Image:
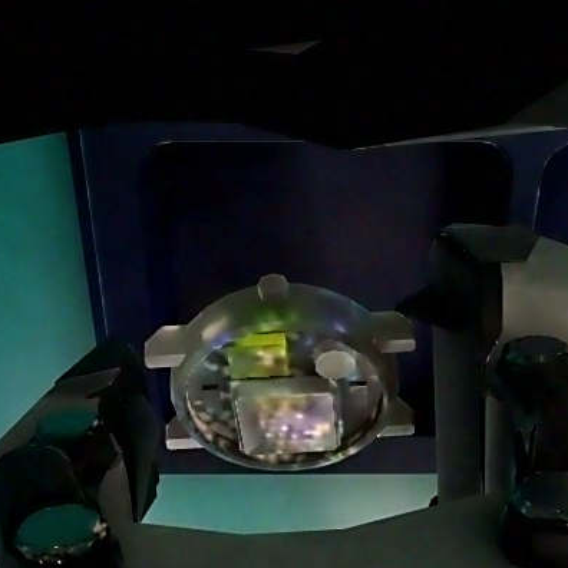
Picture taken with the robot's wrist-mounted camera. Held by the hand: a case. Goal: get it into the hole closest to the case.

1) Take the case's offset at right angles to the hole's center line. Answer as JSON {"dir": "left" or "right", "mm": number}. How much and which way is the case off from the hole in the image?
{"dir": "left", "mm": 7}
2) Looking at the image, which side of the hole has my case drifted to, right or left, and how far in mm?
Left, 7 mm
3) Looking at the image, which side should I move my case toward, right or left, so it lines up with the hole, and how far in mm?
Right, 7 mm
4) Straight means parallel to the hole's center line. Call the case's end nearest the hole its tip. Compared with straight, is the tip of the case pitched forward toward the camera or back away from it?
The tip is pitched forward toward the camera.
